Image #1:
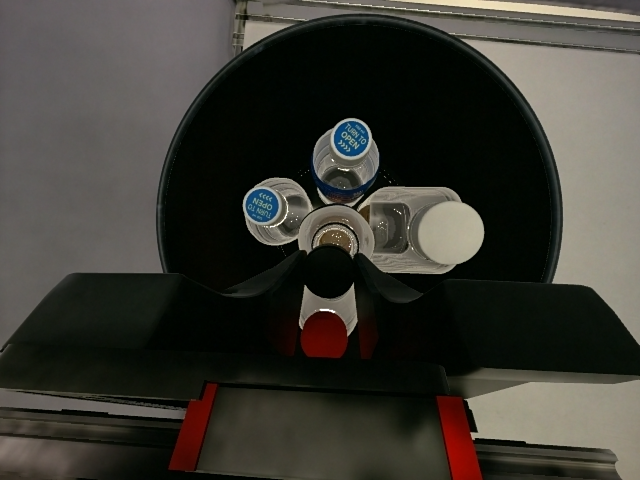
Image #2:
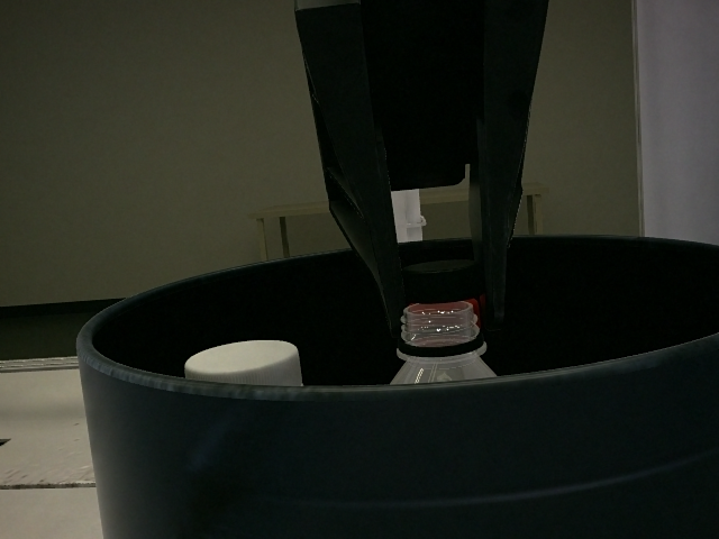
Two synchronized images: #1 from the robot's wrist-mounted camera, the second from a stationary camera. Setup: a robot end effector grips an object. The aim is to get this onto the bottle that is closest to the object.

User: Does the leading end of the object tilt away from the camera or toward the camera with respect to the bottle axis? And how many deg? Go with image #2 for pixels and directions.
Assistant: toward, 1°

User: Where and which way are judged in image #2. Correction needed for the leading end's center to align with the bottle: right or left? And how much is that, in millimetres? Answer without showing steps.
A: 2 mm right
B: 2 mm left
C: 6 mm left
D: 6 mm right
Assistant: B

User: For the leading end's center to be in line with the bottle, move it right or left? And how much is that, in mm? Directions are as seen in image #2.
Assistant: left, 2 mm

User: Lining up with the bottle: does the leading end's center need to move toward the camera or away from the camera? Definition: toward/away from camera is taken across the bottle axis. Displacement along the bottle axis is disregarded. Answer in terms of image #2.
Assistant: toward

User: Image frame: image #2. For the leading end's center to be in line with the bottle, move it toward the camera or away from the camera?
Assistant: toward

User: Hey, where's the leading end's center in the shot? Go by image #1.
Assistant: [329, 268]

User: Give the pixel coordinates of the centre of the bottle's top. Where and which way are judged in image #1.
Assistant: [334, 247]

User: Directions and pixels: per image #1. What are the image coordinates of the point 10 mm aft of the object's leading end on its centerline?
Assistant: [328, 272]

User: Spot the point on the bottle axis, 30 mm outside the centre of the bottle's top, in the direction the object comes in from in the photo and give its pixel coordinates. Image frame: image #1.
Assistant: [333, 254]

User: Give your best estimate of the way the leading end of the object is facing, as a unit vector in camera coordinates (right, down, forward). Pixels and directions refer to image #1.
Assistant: [0.07, -0.09, 0.99]

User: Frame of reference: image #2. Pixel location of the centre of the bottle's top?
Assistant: [437, 307]

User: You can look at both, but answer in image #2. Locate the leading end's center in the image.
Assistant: [443, 295]

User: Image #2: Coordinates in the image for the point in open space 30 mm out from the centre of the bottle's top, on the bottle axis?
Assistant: [431, 223]

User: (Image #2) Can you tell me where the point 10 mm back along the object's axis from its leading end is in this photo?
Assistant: [440, 269]

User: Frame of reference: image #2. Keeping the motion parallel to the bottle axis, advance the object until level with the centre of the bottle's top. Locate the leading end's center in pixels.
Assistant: [443, 299]

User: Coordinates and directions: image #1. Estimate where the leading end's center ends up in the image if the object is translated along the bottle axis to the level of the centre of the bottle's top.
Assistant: [329, 268]

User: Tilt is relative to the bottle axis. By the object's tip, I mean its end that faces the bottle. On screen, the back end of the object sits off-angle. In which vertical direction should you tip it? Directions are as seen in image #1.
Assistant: Up

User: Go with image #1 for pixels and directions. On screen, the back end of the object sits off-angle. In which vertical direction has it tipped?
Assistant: Down

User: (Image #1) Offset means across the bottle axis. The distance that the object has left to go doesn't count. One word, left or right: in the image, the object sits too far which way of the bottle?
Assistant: left

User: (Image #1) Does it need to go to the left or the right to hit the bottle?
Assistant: right
